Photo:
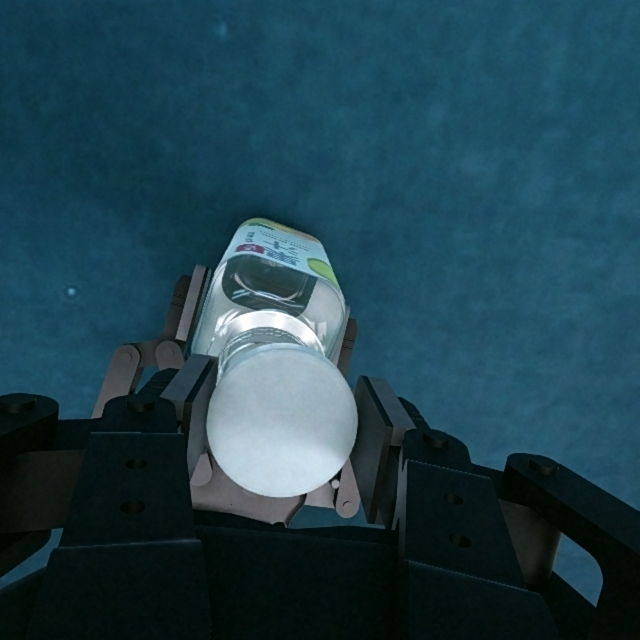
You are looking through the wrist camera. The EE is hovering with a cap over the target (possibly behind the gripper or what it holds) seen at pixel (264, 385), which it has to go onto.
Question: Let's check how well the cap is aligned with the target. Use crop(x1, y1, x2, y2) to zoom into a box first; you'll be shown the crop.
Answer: crop(150, 260, 420, 530)
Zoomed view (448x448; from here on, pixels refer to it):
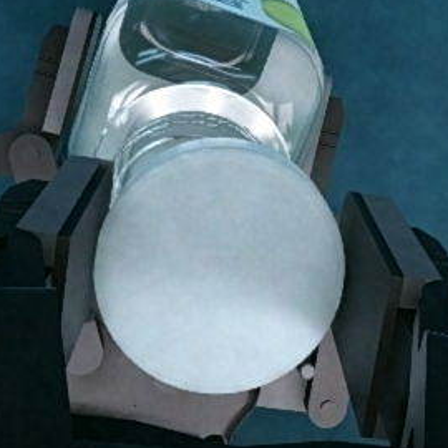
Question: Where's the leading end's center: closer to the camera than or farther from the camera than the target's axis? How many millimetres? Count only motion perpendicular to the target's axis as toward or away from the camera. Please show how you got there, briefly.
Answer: Leading end at (219, 254), target at (190, 207)
Gap along the axis ≈ 31.8 mm
Pushed straight on, it lands at (220, 175)
Its miss has a component of 33.6 px closer to the camera
Scale that way ≈ 4.48 px/mm
Offset = 33.6 / 4.48 = 7.5 mm
Final answer: closer, 7.5 mm
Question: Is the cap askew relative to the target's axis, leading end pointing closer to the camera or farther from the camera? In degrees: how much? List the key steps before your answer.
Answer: Leading end at (219, 254)
10 mm back along its center line: (220, 269)
If it were straight, that would be at (219, 286)
The difference has a component of 15.8 px closer to the camera
At about 5.68 px/mm, that's 15.8 / 5.68 = 2.8 mm
Its tail end leans asin(2.8 / 10) = 16° that way, so its leading end points farther from the camera
Final answer: farther, 16 degrees
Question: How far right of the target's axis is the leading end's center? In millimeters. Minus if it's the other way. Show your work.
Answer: Leading end at (219, 254), target at (190, 207)
Gap along the axis ≈ 31.8 mm
Pushed straight on, it lands at (220, 175)
Its miss has a component of 28.7 px right
Scale that way ≈ 4.94 px/mm
Offset = 28.7 / 4.94 = 5.8 mm
Final answer: +5.8
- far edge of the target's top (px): (187, 277)
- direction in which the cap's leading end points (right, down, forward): [-0.09, -0.05, 0.99]
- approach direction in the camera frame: [-0.07, -0.33, 0.94]
